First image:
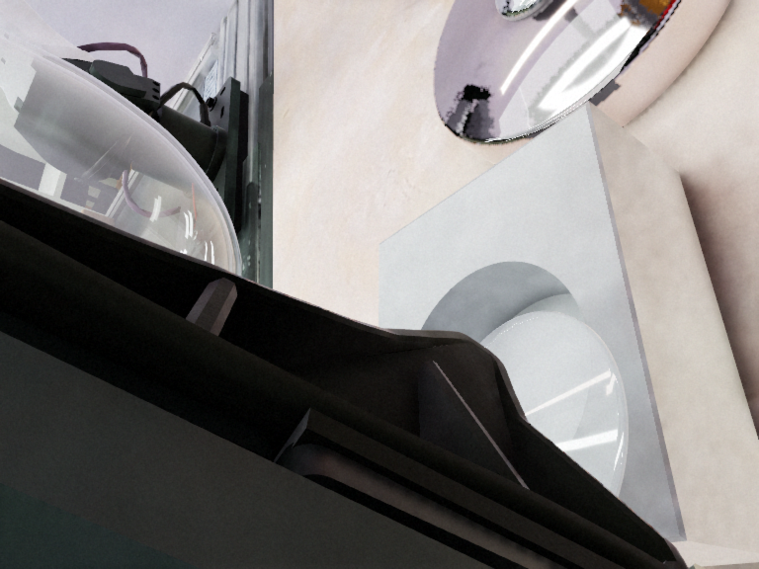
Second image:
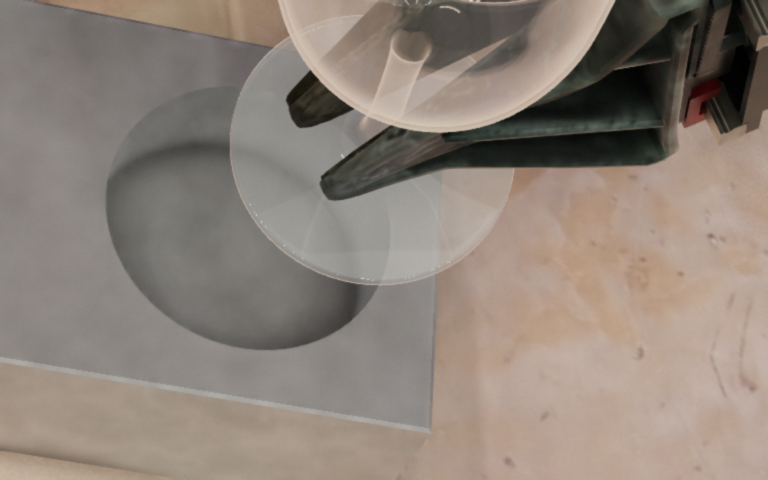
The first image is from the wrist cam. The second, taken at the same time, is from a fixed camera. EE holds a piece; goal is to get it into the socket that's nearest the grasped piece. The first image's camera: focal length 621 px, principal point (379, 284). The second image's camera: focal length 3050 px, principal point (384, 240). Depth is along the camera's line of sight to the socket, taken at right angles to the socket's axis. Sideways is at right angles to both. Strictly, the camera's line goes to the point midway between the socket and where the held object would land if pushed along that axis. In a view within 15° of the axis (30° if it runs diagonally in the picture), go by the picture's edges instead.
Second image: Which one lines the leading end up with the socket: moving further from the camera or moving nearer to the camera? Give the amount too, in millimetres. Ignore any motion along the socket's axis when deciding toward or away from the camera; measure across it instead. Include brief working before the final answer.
The second image: leading end at (372, 150), socket at (249, 215)
The first image: leading end at (511, 451), socket at (482, 377)
Let g be the gap along the axis, d the offset away from the second image's camera, and s the offset to the right in the second image
s ≈ 17.0 mm
In the second image it looks 27.8 mm out along the axis: 0.51 g + 0.86 d - 0.02 s = 27.8
In the first image it looks -11.1 mm out along the axis: 0.71 g - 0.7 d - 0.08 s = -11.1
Solving: g = 11.7 mm, d = 25.8 mm
So: 25.8 mm nearer

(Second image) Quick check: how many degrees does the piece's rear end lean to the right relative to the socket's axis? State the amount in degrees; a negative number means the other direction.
-4

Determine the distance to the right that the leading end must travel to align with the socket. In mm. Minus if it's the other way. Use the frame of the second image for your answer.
-17.0

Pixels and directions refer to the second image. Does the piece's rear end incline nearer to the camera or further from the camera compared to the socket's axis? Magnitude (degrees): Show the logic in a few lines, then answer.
If it were straight, the piece would be seen about 33° from end-on
It's seen about 22° from end-on
Its rear end leans 33 - 22 = 11° nearer to the camera, so its leading end points further from the camera
So: 11° nearer
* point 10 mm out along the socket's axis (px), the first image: (457, 369)
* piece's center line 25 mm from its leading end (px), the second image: (387, 111)
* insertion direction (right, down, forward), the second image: [-0.29, 0.43, 0.85]
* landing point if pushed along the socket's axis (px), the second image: (358, 172)
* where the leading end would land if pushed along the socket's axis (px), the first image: (543, 459)
